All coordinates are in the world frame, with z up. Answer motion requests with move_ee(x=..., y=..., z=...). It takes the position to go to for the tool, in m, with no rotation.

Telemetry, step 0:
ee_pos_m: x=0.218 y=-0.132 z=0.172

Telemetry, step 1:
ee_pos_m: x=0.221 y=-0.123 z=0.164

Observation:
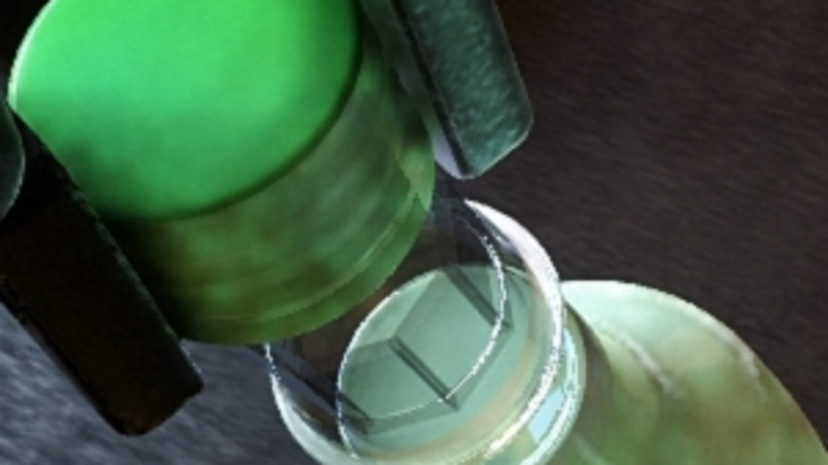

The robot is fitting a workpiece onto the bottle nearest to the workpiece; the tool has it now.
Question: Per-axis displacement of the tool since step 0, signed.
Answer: x=0.003 y=0.009 z=-0.008
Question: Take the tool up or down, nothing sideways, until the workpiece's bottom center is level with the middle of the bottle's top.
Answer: move_ee(x=0.221, y=-0.123, z=0.155)
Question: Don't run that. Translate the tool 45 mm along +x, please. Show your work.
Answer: Now at x=0.221 y=-0.123 z=0.164
Move by x=0.045 y=0.000 z=0.000
x: 0.221 + 0.045 = 0.266
y: -0.123 + 0.000 = -0.123
z: 0.164 + 0.000 = 0.164
Answer: move_ee(x=0.266, y=-0.123, z=0.164)
